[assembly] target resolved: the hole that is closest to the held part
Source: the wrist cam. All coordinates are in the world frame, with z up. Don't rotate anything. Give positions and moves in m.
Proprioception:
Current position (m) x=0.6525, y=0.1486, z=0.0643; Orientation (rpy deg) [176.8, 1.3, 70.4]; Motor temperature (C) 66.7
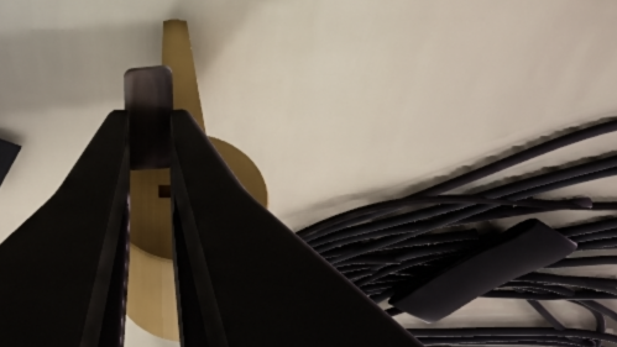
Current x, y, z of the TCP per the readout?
x=0.6525, y=0.1486, z=0.0643
